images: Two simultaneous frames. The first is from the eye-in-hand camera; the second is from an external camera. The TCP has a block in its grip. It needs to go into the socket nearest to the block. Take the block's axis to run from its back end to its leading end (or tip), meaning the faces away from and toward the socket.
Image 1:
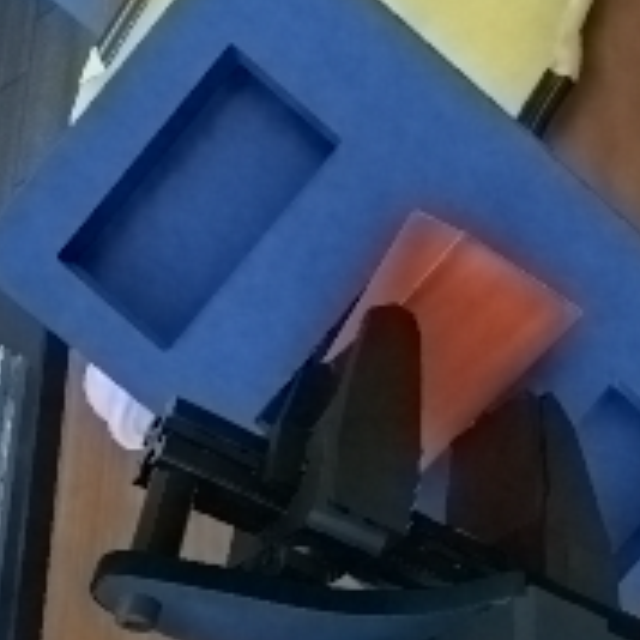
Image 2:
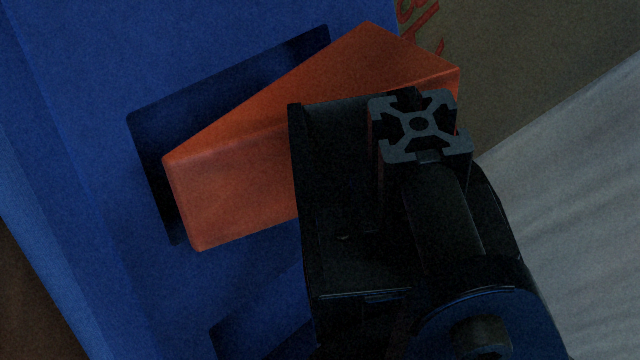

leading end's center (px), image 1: (395, 366)
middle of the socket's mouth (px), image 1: (392, 365)
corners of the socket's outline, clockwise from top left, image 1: (427, 212), (535, 306), (358, 514), (249, 423)
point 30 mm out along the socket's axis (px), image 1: (398, 369)
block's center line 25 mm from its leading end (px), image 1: (436, 408)
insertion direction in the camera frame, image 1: [-0.02, -0.08, 1.00]
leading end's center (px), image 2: (279, 131)
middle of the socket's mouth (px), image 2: (255, 127)
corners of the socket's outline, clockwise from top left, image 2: (121, 116), (326, 22), (351, 134), (173, 247)
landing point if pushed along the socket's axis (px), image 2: (256, 127)
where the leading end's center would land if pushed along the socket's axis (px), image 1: (393, 365)
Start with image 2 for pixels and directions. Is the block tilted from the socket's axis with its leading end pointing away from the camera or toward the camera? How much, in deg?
toward, 10°
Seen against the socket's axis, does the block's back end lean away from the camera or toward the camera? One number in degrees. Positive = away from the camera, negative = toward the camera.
10
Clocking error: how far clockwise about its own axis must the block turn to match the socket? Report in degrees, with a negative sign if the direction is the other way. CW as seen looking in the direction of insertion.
10
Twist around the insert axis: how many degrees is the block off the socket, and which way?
10°, counterclockwise
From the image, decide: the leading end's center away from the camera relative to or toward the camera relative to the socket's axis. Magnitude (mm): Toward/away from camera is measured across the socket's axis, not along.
away, 0.3 mm
